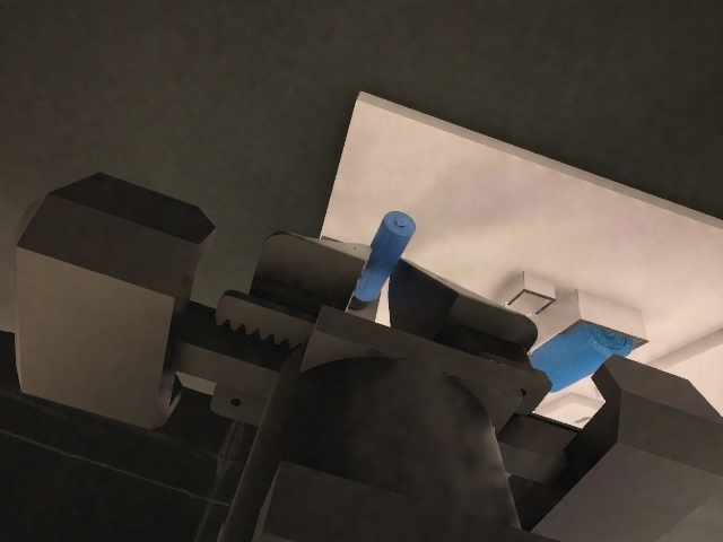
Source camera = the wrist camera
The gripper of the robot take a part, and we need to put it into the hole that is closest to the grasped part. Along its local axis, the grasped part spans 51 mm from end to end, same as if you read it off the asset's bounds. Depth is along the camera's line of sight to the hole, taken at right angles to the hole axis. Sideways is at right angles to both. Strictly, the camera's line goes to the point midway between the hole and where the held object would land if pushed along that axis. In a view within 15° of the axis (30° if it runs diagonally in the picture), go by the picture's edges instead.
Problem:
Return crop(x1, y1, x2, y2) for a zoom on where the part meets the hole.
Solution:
crop(280, 220, 410, 350)
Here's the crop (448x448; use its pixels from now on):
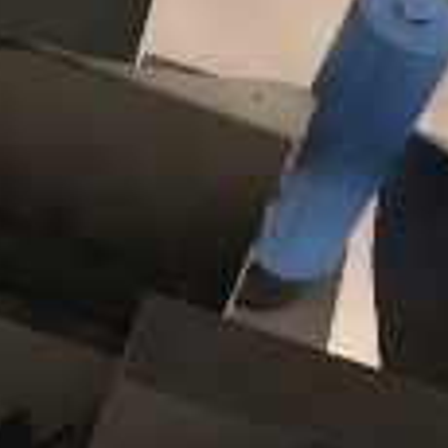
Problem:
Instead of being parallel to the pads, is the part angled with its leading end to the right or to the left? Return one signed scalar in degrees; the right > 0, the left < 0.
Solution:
0
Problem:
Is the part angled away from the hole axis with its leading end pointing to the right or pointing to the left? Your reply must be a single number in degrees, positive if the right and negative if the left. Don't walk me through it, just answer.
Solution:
-1
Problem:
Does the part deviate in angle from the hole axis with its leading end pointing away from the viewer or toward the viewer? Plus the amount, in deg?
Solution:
Toward, 5°
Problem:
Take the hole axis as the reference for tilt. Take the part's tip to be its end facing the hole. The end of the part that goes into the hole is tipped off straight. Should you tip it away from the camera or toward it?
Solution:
away
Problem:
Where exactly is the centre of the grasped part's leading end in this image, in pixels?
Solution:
[289, 242]
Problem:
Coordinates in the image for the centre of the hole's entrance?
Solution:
[258, 263]
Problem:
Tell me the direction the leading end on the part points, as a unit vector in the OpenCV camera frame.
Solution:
[-0.30, 0.60, 0.74]
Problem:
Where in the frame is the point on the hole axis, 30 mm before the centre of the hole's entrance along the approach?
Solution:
[311, 153]
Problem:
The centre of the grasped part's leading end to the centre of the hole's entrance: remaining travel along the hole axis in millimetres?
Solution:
8 mm
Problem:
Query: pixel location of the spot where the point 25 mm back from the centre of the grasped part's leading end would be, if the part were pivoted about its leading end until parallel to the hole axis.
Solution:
[337, 146]
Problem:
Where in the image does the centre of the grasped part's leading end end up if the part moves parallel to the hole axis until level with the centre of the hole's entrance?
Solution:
[275, 270]
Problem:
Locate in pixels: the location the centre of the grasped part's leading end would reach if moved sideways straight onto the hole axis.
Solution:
[271, 235]
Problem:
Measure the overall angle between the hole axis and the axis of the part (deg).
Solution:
5°
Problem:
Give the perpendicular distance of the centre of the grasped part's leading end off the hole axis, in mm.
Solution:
3 mm
